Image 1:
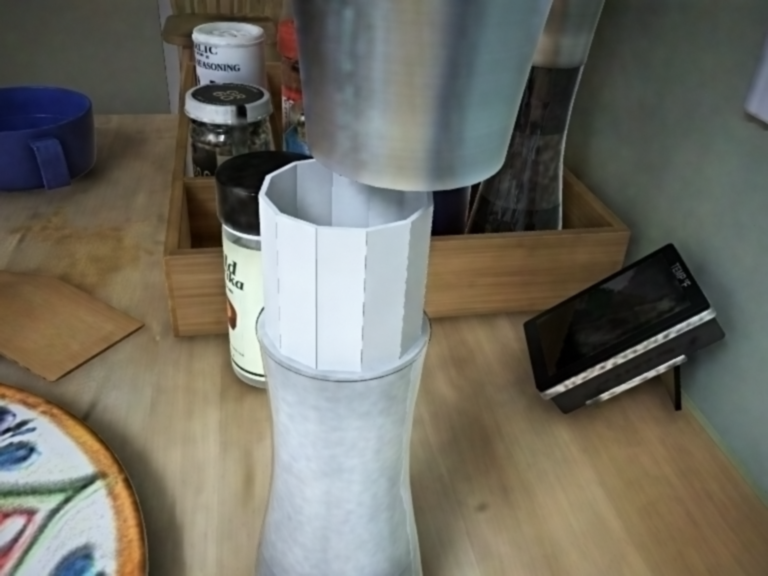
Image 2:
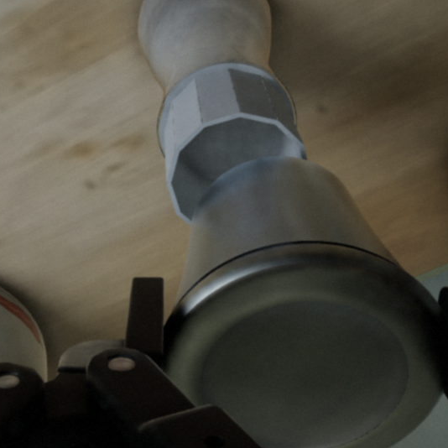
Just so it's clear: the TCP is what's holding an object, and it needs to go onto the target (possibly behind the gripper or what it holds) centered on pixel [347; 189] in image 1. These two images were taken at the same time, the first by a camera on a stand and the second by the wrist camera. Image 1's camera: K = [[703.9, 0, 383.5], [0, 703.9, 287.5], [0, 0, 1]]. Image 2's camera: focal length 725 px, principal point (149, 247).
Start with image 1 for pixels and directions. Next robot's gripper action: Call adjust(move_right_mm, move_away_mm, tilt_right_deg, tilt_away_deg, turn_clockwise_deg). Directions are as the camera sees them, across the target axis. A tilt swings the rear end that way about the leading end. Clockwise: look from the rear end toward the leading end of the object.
adjust(-13.5, -5.8, -1, 3, 0)
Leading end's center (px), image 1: (405, 145)
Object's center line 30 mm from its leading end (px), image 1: (417, 16)
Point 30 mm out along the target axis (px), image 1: (351, 63)
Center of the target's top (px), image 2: (238, 180)
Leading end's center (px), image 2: (273, 229)
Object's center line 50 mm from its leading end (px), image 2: (295, 343)
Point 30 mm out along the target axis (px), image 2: (250, 232)
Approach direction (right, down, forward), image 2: [0.00, -0.52, 0.85]
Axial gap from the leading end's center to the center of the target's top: 9.7 mm
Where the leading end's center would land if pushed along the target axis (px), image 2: (268, 213)
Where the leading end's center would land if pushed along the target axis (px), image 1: (403, 182)
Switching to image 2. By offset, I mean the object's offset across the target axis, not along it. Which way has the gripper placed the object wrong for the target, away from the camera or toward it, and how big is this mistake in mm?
Away from the camera, 13.4 mm.
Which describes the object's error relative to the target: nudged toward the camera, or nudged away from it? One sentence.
It's nudged away from the camera.
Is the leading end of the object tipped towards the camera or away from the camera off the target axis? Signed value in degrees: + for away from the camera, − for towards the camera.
-1
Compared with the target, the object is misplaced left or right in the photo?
Right
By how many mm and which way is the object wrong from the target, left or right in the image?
6.1 mm right
